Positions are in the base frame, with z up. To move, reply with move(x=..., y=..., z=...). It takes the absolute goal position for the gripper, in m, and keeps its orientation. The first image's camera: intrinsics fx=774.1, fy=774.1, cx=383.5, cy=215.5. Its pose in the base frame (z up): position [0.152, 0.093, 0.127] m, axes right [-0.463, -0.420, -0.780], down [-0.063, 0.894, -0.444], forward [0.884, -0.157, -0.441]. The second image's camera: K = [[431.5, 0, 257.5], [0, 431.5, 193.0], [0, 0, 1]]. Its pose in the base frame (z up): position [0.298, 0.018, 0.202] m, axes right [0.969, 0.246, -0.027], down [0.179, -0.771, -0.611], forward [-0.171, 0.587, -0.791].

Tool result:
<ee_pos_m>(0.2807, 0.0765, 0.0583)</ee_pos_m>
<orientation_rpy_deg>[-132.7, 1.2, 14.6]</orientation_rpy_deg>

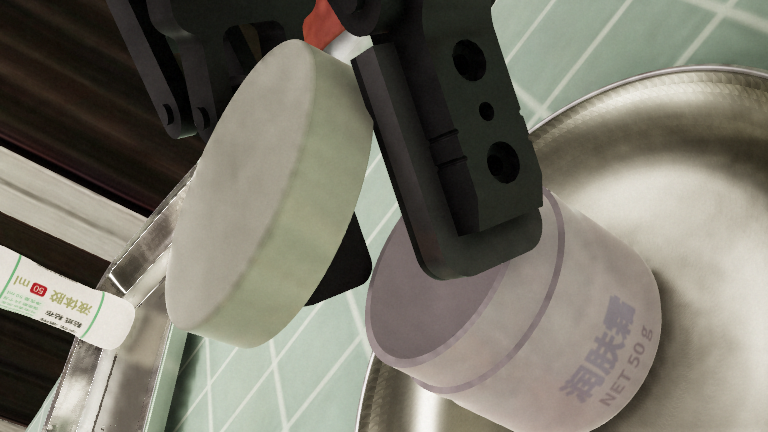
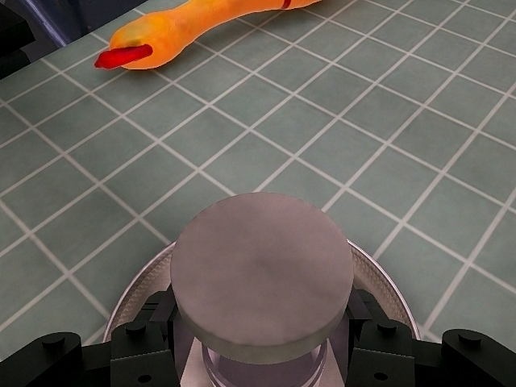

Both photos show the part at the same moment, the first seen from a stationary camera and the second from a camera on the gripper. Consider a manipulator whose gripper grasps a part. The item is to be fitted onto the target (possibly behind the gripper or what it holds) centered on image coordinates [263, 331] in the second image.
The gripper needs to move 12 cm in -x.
move(x=0.1607, y=0.0765, z=0.0583)
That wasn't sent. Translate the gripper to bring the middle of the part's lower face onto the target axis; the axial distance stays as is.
move(x=0.2817, y=0.0722, z=0.0583)
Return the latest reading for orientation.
[-132.7, 1.2, 14.6]
